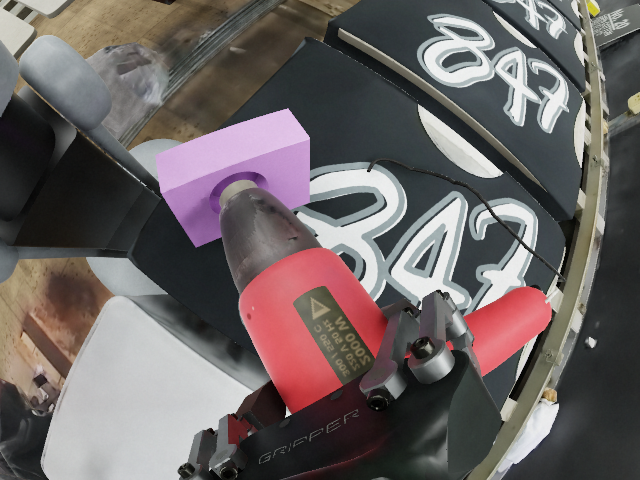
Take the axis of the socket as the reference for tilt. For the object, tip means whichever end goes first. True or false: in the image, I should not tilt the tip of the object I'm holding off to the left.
True
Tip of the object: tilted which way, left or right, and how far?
5° to the left
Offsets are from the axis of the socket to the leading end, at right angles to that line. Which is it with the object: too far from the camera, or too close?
Too close to the camera, 17 mm.
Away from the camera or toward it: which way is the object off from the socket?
toward
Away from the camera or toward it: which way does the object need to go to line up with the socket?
away
